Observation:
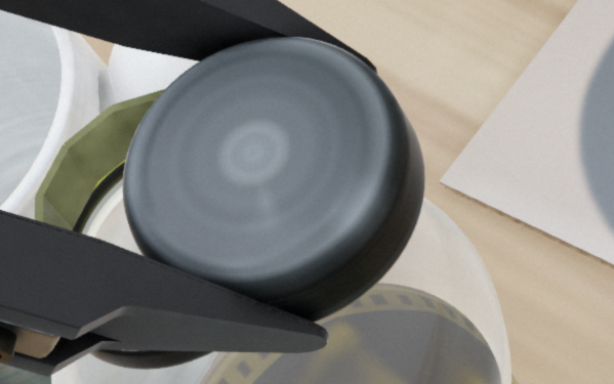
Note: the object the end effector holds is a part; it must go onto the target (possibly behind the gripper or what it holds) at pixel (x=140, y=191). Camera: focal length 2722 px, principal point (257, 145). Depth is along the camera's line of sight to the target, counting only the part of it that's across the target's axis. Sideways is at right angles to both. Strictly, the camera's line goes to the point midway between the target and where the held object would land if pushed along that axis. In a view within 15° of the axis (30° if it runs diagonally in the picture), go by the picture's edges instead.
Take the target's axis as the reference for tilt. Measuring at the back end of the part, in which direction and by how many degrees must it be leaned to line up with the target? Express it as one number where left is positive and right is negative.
+2°
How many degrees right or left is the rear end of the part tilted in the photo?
2° right.
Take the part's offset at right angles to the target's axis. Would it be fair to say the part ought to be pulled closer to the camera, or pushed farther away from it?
pushed
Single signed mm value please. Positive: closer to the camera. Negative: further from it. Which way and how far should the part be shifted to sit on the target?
-20.2
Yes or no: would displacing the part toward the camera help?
No
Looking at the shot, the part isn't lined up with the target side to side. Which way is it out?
Right
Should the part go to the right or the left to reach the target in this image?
The left
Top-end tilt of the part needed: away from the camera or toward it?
The top end needs tilting 7° away from the camera.
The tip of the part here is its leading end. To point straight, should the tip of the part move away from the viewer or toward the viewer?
toward
